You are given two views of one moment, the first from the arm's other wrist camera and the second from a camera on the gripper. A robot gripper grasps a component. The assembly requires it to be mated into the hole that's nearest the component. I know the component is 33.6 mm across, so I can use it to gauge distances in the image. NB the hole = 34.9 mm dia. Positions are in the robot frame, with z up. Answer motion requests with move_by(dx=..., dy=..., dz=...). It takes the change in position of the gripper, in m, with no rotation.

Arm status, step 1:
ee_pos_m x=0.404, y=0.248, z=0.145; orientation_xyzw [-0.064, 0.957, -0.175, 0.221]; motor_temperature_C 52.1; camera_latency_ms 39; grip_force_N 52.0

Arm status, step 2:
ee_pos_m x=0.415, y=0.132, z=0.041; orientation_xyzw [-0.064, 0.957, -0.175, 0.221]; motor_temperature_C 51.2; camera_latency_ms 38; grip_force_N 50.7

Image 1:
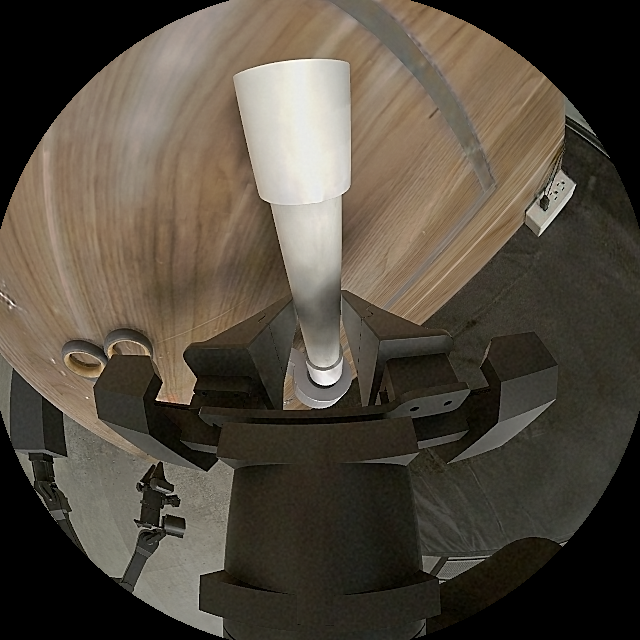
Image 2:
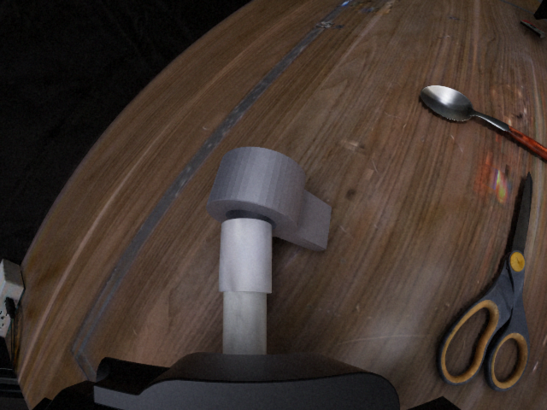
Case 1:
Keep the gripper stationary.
move_by(dx=0.000, dy=0.000, dz=0.000)
